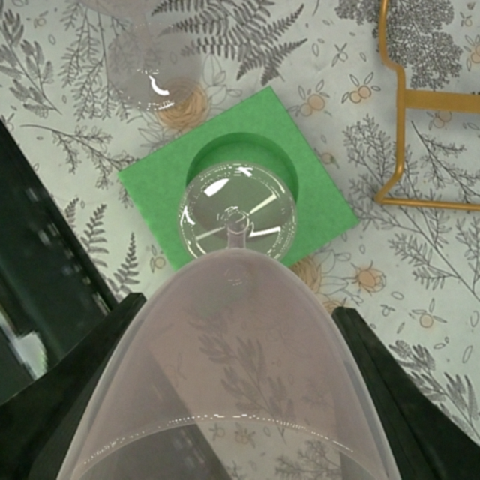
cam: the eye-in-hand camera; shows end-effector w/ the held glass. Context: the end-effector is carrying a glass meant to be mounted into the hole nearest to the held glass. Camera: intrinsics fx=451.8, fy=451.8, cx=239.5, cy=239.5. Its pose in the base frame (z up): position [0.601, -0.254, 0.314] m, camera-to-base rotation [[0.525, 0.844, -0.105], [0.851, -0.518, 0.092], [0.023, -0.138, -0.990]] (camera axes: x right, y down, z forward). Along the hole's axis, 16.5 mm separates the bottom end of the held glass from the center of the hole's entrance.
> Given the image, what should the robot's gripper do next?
Tilt the glass's tail end 24° up in the image, pivoting on its lower end. Shift the glass 3.5 mm right and 24.9 mm up in the image. Then slide it straight in.

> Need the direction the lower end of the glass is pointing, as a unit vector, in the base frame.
[-0.33, 0.23, -0.92]

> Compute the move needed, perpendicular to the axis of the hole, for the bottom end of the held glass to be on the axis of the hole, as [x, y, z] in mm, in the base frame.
[-19.4, 16.0, 0.0]

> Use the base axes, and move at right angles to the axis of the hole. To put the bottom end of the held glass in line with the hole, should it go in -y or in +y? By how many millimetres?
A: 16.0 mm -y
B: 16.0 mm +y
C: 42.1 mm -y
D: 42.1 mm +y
B

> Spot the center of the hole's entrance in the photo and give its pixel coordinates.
(242, 186)

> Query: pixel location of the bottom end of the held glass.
(237, 220)

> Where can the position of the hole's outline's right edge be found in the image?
(298, 186)

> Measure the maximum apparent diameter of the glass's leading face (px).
119 px

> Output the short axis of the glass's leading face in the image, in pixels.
116 px

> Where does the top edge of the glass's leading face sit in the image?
(237, 160)

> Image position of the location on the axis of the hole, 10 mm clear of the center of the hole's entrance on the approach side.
(242, 182)

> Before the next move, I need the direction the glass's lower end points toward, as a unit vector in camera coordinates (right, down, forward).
[0.00, -0.27, 0.96]

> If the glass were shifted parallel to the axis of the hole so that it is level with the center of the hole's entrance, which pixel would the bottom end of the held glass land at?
(236, 225)

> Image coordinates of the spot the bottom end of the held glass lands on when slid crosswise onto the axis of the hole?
(243, 179)

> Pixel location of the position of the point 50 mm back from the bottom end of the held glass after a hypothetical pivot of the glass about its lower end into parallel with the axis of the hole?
(239, 201)

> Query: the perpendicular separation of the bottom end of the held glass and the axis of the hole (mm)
25.2 mm
